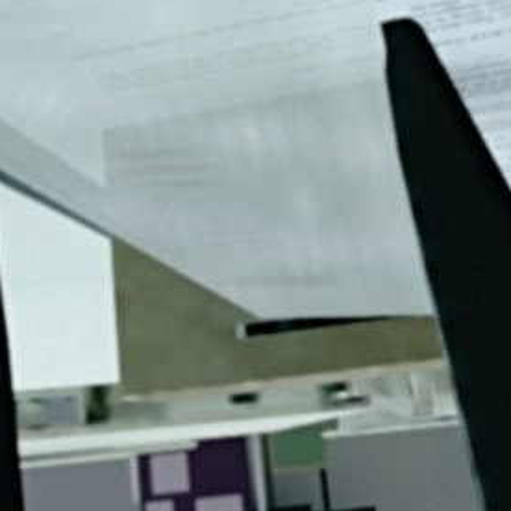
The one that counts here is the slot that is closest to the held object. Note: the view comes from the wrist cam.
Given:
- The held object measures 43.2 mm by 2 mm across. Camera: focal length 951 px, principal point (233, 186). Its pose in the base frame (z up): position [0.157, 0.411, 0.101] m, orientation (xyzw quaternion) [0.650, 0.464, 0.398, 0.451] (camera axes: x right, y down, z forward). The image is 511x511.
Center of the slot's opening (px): (332, 319)
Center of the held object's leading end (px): (348, 311)
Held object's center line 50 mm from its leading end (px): (317, 279)
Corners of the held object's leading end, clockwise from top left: (260, 309), (440, 305), (440, 314), (260, 317)
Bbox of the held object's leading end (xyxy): [260, 305, 440, 317]
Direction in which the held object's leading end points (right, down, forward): [0.23, 0.25, 0.94]
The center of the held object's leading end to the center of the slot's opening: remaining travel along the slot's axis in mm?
Unclear from nearly end-on: about 0 to 16 mm. A look from the side would settle it.
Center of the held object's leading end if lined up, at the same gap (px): (330, 317)
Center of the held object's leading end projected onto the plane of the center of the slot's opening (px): (350, 313)
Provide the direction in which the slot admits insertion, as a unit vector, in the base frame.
[1.00, 0.00, 0.00]
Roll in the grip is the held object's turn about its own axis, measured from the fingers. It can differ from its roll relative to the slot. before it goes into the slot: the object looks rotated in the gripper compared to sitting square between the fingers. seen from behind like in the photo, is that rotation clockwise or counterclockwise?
clockwise
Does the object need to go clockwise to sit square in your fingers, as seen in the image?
No
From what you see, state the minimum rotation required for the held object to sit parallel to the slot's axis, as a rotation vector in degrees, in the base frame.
[0, 0, 1]
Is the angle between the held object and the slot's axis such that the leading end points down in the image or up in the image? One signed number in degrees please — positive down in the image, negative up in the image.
0
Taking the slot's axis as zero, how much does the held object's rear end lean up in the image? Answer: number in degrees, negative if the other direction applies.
0
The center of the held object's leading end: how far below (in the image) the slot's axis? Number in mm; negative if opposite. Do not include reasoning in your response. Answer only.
-1.3
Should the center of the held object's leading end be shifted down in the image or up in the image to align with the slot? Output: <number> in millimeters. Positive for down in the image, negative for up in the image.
+1.3
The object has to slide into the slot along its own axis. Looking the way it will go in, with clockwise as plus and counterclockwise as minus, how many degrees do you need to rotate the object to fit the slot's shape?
-6°
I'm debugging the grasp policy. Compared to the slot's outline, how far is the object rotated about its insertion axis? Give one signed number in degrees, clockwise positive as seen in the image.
6°
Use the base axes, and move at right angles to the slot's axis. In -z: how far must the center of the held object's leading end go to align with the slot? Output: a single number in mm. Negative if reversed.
-0.8
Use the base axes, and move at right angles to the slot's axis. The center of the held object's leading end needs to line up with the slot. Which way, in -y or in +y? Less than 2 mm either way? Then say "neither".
-y
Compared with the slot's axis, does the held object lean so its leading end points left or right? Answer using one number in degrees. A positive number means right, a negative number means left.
-1
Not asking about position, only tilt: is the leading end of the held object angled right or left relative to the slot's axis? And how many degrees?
Left, 1°
